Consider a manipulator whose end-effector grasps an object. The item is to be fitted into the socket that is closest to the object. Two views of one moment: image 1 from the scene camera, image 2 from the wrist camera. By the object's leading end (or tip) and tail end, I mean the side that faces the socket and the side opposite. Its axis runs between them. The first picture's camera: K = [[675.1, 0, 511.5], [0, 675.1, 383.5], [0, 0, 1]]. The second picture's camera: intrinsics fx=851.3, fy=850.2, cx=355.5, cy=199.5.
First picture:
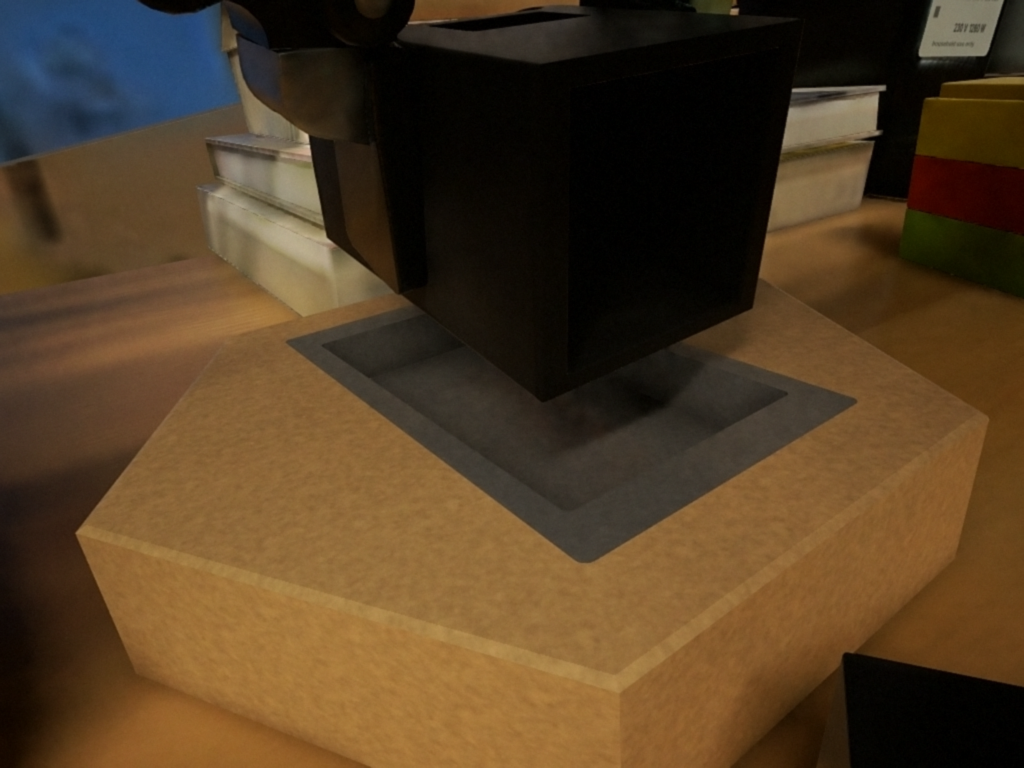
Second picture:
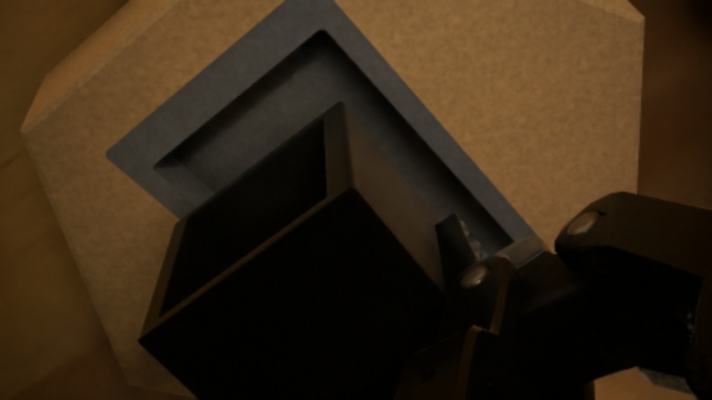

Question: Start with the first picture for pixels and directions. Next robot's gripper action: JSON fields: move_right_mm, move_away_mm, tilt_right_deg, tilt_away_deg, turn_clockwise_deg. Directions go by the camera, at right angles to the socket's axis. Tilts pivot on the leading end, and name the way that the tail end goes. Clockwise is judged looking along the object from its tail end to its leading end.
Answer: {"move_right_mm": 0.4, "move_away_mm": -8.2, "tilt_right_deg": -1, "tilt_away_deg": 9, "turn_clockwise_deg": -3}
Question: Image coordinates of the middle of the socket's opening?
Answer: (520, 365)
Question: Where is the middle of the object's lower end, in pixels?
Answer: (510, 268)
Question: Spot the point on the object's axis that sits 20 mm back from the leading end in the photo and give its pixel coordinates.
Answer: (504, 165)
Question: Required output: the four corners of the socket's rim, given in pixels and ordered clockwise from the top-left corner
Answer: (319, 344), (497, 292), (792, 393), (566, 513)
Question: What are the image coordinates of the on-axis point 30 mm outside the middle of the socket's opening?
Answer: (507, 209)
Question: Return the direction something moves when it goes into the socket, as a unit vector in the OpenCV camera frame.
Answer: [0.08, 0.90, 0.42]
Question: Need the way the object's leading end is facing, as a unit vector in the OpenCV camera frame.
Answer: [0.05, 0.83, 0.55]
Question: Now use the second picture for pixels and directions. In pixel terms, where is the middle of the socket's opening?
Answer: (359, 222)
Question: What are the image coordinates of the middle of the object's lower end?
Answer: (371, 296)
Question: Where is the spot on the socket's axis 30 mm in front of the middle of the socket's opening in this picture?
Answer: (374, 306)
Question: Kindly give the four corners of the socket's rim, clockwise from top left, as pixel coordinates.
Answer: (149, 166), (322, 27), (541, 271), (386, 370)
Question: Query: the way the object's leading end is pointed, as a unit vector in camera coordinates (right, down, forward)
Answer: [-0.07, -0.42, 0.90]
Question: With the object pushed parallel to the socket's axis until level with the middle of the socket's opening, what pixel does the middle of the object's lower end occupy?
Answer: (363, 250)
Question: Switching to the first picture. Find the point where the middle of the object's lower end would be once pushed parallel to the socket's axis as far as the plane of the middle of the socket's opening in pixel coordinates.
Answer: (517, 349)
